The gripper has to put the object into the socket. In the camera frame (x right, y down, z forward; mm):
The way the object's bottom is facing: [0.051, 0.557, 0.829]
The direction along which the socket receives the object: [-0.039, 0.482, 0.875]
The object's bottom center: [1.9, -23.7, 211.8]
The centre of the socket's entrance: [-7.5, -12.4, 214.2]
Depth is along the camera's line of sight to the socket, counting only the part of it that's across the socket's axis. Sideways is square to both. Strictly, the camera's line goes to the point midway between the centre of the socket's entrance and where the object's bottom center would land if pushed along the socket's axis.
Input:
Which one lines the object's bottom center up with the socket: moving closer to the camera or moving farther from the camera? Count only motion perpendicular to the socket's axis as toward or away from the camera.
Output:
Closer
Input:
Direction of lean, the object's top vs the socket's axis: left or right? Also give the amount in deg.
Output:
Left, 5 degrees
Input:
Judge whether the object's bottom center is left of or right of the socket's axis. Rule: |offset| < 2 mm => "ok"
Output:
Right
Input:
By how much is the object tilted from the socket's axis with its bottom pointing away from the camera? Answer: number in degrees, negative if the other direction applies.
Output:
-5
